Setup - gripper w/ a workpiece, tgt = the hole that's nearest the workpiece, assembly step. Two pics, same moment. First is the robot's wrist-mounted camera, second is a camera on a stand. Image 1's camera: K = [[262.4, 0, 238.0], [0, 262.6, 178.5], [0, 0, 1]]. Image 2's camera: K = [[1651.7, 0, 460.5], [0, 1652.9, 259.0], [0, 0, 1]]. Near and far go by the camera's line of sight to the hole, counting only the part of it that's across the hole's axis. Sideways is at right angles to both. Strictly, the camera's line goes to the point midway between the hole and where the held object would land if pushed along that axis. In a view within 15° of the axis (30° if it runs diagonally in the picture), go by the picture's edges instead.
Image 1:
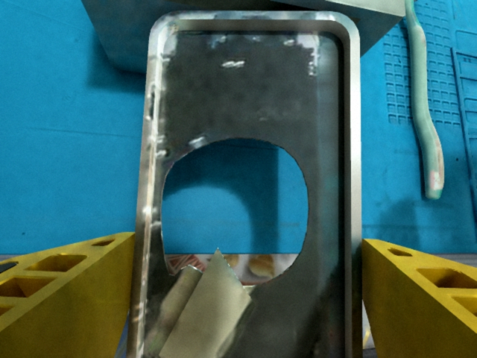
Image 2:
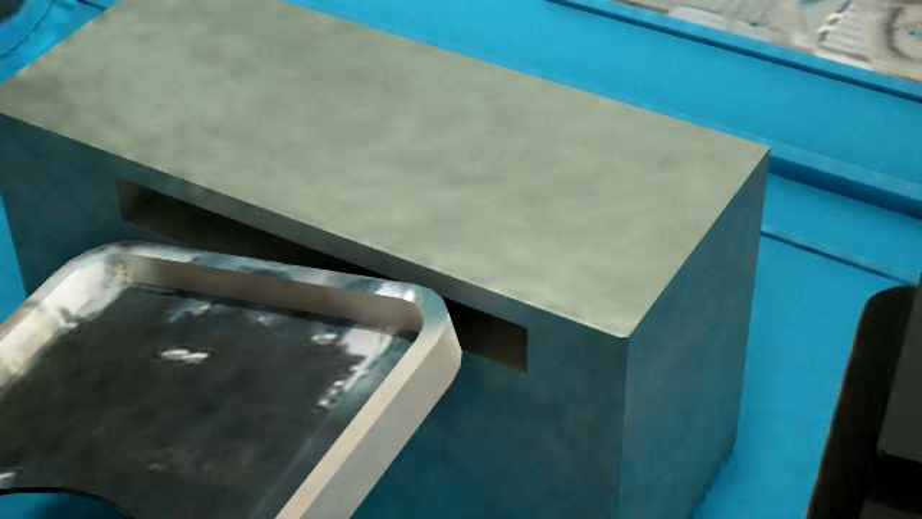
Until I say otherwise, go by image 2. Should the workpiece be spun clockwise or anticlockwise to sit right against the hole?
clockwise
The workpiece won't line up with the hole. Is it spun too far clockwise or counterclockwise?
It's spun 13° too far counterclockwise.
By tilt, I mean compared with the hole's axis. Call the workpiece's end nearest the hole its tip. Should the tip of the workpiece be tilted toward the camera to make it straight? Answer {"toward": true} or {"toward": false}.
{"toward": false}
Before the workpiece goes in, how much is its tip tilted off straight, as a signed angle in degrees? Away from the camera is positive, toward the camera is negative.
-3°
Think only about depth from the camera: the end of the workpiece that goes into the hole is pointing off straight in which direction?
Toward the camera
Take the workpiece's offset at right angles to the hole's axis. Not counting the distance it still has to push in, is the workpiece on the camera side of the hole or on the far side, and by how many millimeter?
On the far side, 3 mm.
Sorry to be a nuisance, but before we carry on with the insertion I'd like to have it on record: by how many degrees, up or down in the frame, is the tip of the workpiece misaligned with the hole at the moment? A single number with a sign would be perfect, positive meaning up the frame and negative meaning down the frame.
+3°
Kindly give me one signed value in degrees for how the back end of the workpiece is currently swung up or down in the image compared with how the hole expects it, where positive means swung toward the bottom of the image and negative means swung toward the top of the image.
+3°
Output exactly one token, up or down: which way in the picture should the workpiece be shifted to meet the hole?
down
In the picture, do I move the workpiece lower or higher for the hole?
Move it lower in the picture.
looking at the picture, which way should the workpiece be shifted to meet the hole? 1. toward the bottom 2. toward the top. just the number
1
